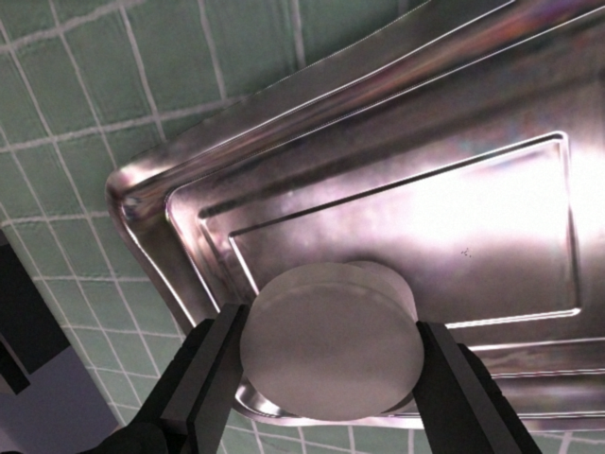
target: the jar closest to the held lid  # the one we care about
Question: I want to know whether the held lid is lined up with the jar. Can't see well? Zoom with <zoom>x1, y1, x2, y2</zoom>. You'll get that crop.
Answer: <zoom>110, 104, 460, 454</zoom>
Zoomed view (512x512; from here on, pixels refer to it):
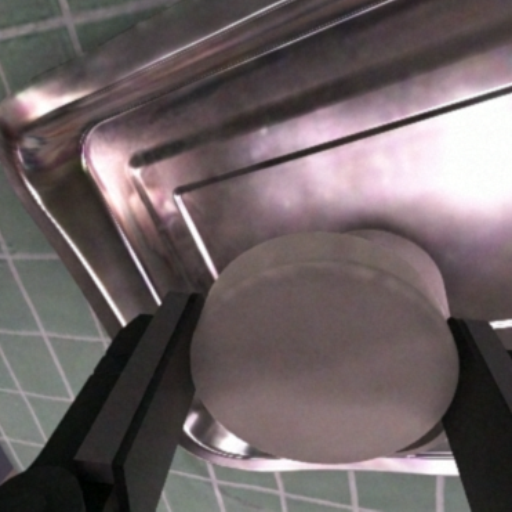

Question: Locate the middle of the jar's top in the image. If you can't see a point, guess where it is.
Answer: [362, 394]

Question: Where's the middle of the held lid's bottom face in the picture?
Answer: [319, 334]

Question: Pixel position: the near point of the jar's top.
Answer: [374, 323]

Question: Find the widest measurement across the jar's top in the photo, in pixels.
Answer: 190

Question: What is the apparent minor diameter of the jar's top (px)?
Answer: 130

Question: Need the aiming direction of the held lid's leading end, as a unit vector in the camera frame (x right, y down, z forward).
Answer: [0.08, -0.37, 0.92]

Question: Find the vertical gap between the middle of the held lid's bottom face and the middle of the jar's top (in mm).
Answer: 5.7

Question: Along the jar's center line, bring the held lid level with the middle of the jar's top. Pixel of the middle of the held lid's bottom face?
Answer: [323, 317]

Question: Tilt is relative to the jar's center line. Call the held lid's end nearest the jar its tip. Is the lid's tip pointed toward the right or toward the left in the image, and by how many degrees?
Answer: Toward the left, 10°

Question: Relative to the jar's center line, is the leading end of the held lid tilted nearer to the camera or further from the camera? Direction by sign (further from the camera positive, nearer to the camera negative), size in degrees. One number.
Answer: +1

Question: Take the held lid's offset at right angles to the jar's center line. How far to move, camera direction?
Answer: 21.5 mm away from the camera.

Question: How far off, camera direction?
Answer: 21.5 mm too close to the camera.
